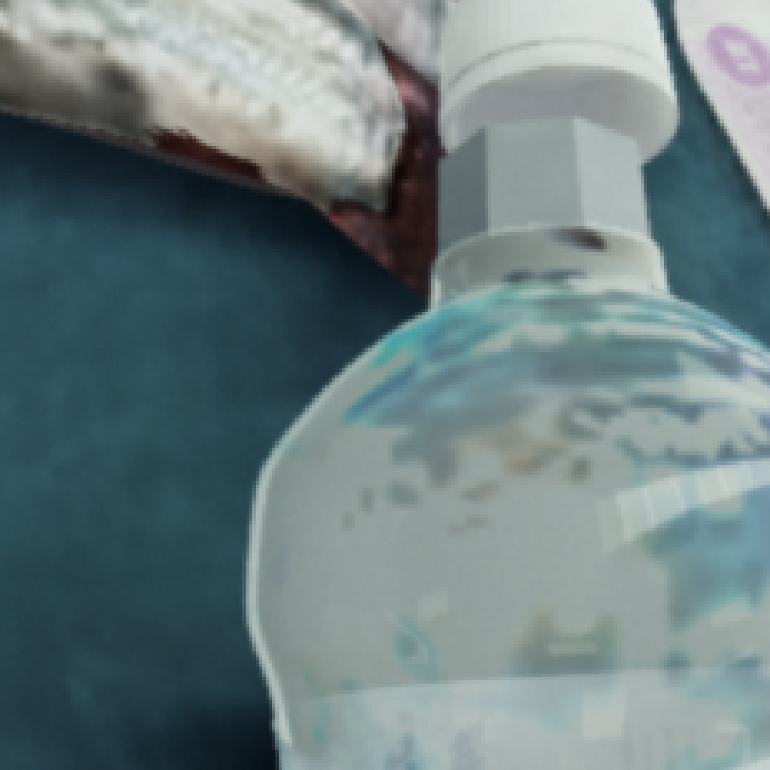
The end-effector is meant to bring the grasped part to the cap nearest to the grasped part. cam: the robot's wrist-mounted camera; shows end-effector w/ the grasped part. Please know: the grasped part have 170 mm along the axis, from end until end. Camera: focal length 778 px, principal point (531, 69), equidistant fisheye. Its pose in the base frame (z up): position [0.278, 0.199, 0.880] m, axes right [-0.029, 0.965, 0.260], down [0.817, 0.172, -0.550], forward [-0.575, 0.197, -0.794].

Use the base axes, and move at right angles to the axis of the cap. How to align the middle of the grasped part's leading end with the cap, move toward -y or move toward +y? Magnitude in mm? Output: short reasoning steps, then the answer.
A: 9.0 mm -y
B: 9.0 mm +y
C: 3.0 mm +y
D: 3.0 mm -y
Move to the right ≈ 2.6 mm, along [-0.09, 0.94, 0.32]
Move further from the camera ≈ 1.7 mm, along [0.00, 0.32, -0.95]
y: 2.6 × 0.94 + 1.7 × 0.32 = 3.0 mm
Answer: C

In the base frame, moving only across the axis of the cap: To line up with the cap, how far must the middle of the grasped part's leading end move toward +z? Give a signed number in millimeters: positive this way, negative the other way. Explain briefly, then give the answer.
Move to the right ≈ 2.6 mm, along [-0.09, 0.94, 0.32]
Move further from the camera ≈ 1.7 mm, along [0.00, 0.32, -0.95]
z: 2.6 × 0.32 + 1.7 × -0.95 = -0.8 mm
Answer: -0.8

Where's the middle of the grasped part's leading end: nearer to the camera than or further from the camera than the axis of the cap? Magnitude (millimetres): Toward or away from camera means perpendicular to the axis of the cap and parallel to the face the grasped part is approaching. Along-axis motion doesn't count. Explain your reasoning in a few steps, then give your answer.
Leading end at (541, 170), cap at (560, 134)
Gap along the axis ≈ 5.8 mm
Pushed straight in, it lands at (538, 129)
Its miss has a component of 6.8 px nearer to the camera
Scale that way ≈ 4.07 px/mm
Offset = 6.8 / 4.07 = 1.7 mm
Answer: Nearer, 1.7 mm

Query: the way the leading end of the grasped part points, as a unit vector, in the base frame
[-1.00, -0.07, -0.03]

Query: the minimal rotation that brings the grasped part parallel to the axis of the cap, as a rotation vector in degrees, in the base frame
[0, 0, 1]

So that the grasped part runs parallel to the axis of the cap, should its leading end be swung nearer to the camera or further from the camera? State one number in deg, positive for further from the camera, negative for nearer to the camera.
-1

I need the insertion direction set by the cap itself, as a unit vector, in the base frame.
[-1.00, -0.08, -0.03]

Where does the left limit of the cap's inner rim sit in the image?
(451, 143)

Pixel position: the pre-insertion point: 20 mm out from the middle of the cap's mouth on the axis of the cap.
(573, 284)

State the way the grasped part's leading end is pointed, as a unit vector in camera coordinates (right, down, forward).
[-0.05, -0.81, 0.59]

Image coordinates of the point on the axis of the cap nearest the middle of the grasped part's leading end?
(564, 175)
